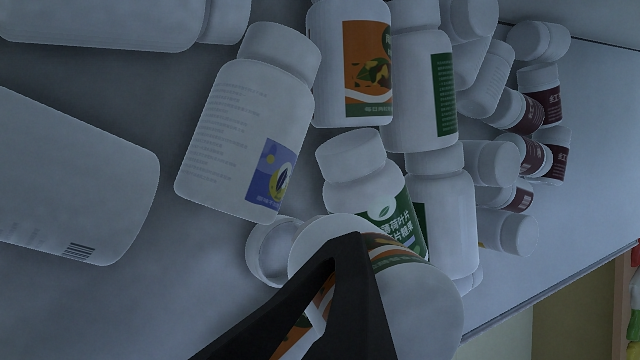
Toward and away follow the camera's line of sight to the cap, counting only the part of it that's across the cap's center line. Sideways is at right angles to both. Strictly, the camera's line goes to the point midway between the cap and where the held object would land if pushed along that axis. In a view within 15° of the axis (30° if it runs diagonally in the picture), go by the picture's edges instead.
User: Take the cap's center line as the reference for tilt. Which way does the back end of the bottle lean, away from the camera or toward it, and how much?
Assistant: Toward the camera, 11 degrees.

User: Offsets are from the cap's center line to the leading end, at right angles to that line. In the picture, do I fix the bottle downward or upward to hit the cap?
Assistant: Fix it downward in the picture.

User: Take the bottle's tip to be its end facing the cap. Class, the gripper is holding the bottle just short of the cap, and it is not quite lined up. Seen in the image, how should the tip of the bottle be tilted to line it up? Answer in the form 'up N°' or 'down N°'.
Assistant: down 13°
